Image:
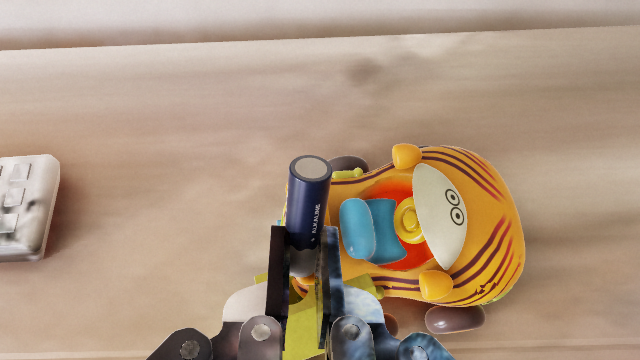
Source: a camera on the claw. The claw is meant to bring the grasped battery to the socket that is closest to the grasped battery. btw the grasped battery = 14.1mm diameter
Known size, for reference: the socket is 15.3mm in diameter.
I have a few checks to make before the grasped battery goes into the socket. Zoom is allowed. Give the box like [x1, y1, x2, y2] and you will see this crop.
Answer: [180, 120, 420, 360]
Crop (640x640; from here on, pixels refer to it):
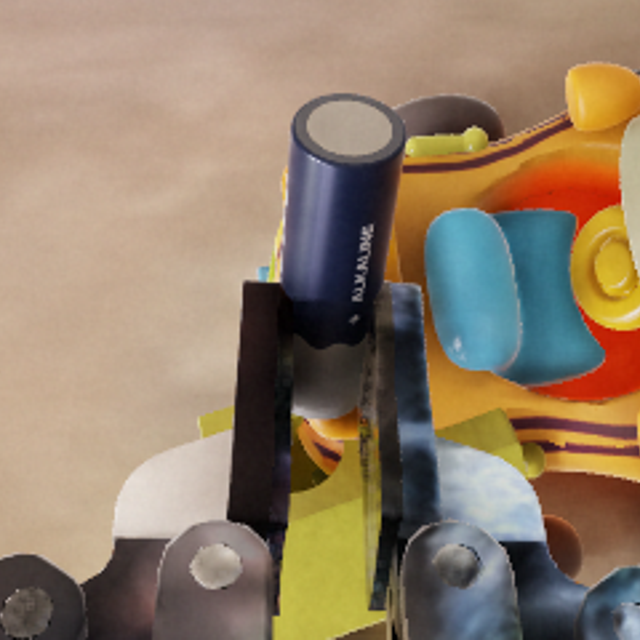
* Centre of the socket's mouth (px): (298, 453)
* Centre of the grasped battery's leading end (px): (318, 387)
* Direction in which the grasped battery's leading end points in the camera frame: [-0.11, 0.75, 0.65]
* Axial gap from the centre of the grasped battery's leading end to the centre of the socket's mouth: 23.6 mm
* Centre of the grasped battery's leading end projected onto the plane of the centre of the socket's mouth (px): (351, 479)
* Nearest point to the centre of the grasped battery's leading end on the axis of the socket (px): (262, 361)
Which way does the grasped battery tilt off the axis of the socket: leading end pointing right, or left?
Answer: Left
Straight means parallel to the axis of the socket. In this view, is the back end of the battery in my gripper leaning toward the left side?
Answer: No
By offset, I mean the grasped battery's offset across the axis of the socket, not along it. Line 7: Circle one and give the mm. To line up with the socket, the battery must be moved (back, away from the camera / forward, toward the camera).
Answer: Back, away from the camera, 9.1 mm
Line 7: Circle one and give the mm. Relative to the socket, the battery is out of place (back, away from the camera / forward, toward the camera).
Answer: Forward, toward the camera, 9.1 mm
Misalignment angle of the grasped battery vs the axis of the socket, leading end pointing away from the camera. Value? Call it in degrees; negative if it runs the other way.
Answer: 8
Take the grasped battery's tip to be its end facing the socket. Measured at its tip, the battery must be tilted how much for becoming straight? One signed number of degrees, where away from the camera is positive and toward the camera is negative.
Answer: -8°
